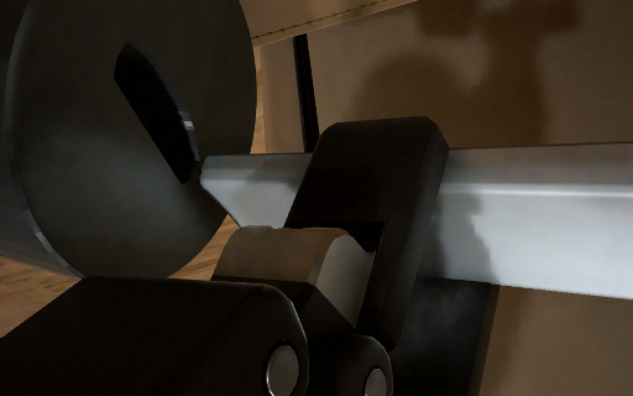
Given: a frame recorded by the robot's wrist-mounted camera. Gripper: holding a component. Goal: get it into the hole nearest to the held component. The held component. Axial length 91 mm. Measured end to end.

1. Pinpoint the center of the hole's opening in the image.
(163, 113)

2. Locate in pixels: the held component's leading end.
(237, 207)

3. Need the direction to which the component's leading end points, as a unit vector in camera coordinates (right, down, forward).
[-0.81, -0.02, 0.58]

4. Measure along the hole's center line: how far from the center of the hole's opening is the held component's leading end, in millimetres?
6 mm

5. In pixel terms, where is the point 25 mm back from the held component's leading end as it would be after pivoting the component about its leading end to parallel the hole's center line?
(338, 227)

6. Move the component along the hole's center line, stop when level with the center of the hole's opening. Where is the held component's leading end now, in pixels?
(216, 203)

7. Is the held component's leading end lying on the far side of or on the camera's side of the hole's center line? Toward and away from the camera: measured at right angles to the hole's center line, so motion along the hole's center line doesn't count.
Far side

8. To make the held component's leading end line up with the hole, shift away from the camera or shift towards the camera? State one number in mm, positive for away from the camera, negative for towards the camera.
-23

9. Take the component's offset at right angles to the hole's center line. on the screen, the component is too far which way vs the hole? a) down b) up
a

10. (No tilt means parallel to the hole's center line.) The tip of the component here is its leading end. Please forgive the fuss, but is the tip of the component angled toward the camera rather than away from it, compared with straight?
No

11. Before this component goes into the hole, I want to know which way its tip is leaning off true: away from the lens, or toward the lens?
Away from the lens
